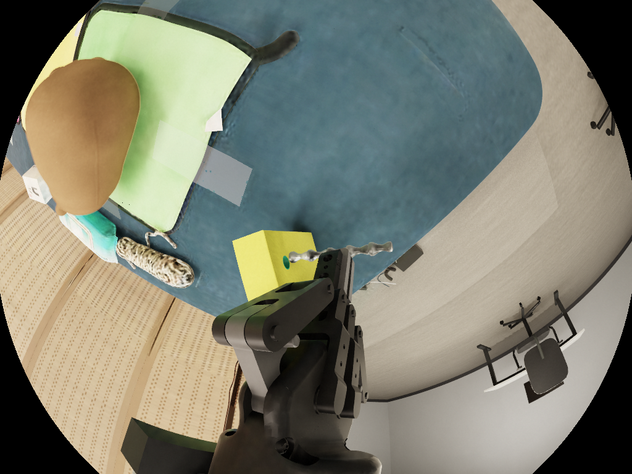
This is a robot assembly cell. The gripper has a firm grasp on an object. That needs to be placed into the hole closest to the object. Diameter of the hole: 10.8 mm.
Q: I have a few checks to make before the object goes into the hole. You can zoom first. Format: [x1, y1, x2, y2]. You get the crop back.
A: [250, 210, 350, 310]
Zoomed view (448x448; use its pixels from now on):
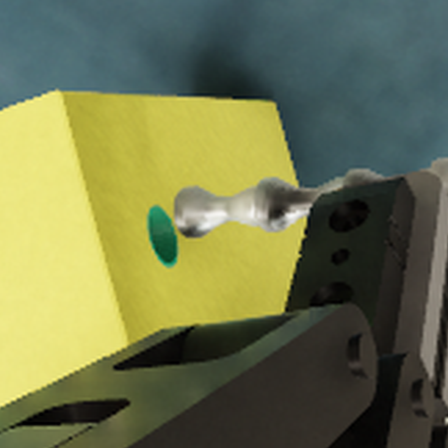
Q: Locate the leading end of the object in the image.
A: (187, 212)
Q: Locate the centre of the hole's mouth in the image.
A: (163, 236)
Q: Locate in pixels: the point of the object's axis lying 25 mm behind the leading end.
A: (303, 201)
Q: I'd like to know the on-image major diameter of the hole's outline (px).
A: 56
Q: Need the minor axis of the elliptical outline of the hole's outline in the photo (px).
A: 24
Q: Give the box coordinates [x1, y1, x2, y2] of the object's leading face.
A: [171, 187, 201, 238]
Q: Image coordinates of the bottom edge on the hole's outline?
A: (170, 263)
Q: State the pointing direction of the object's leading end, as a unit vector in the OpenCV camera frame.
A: [-0.87, 0.13, 0.48]
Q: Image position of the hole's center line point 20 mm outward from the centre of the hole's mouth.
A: (256, 210)
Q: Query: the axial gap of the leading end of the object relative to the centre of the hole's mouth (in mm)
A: 7.4
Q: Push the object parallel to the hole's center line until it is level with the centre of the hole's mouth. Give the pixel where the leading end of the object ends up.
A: (152, 222)
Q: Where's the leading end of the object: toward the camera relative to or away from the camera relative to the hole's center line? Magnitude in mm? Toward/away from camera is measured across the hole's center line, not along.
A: 2.7 mm toward
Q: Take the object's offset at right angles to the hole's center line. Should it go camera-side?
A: No.
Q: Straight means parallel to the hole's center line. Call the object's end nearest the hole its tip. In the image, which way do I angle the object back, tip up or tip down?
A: Tip down
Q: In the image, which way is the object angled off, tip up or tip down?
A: Tip up
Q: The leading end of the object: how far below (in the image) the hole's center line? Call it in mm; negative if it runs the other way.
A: -3.1
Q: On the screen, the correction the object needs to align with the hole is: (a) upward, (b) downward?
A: (b) downward
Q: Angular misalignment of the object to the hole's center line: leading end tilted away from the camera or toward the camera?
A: away
